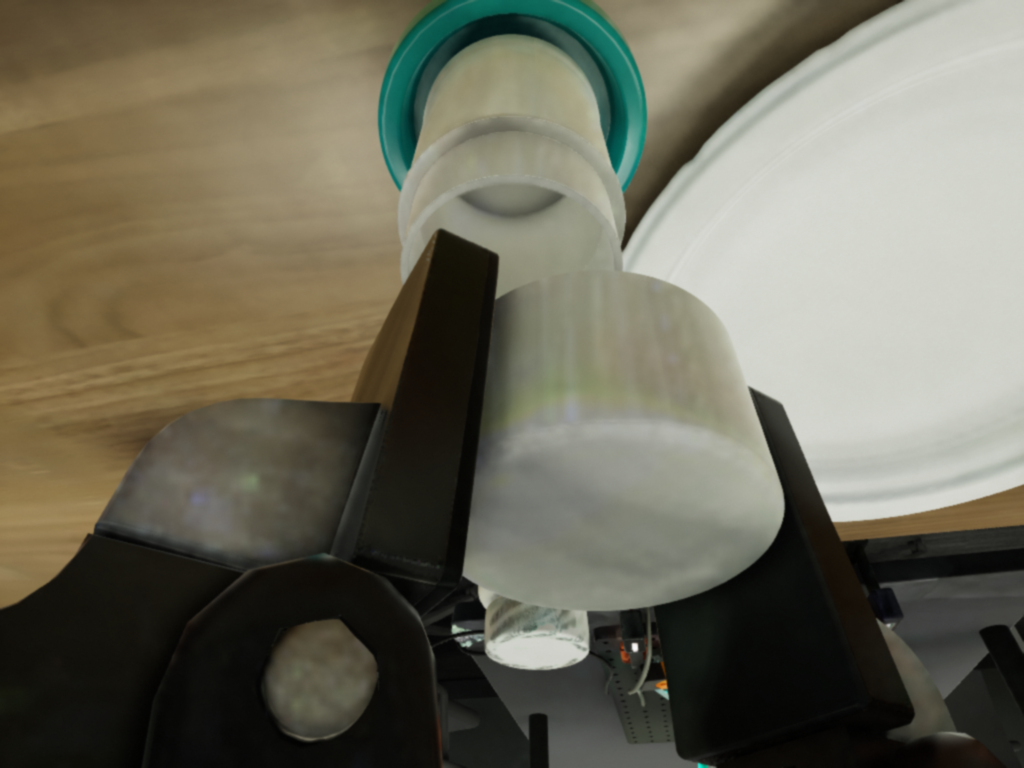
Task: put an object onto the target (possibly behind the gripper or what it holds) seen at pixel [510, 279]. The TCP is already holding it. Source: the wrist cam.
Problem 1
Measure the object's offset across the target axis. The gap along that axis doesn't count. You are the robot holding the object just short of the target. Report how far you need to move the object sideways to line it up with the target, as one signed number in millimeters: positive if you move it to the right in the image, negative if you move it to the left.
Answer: -8.8 mm
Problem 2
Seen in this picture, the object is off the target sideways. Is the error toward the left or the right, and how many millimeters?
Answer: Toward the right, 8.8 mm
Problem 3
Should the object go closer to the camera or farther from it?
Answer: Closer
